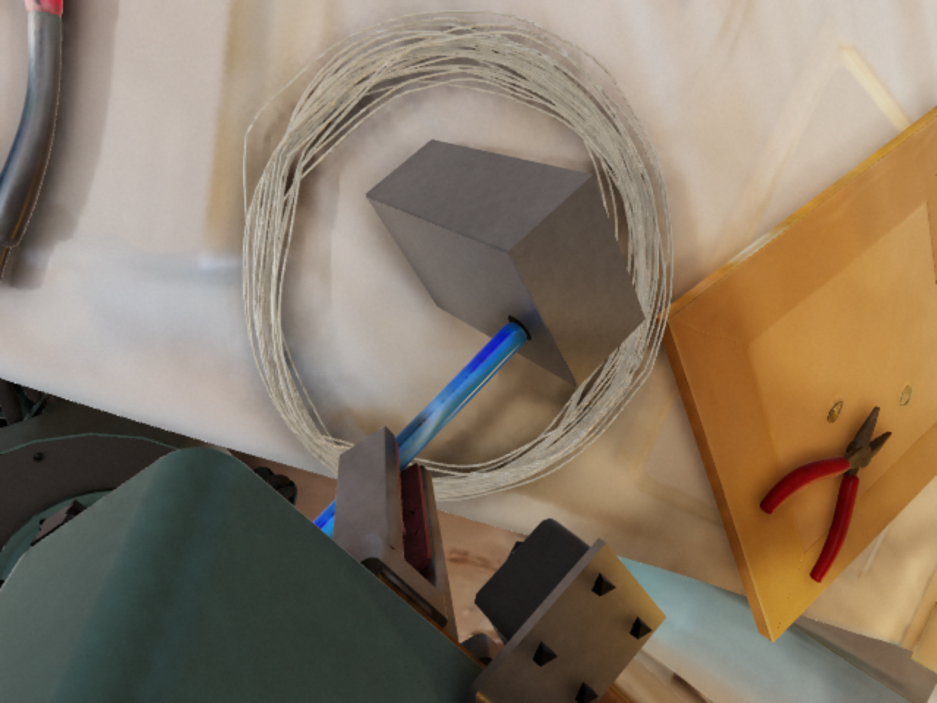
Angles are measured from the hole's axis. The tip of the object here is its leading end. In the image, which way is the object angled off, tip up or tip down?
Tip up
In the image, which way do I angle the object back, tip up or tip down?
Tip down
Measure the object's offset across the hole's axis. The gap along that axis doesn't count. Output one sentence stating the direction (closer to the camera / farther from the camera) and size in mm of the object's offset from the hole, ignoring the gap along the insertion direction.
The object is 4.1 mm closer to the camera.
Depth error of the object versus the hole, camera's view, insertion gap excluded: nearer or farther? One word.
nearer
